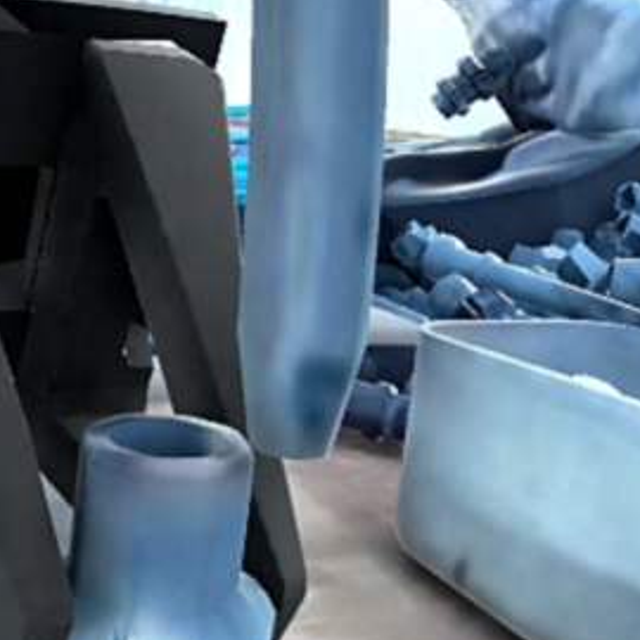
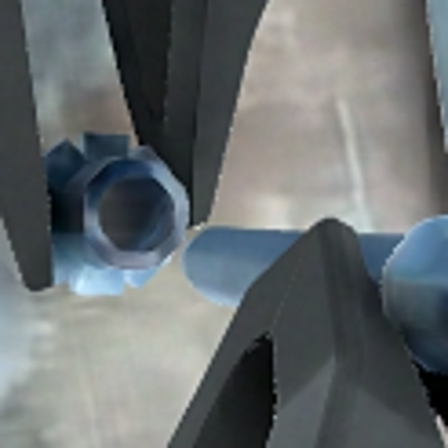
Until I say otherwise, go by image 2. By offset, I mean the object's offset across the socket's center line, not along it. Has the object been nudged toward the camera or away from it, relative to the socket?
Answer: Away from it

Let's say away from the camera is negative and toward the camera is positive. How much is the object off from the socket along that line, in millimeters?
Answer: -9.0 mm

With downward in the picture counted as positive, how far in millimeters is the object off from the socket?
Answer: +5.9 mm

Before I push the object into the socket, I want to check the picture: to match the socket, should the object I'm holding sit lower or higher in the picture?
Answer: higher
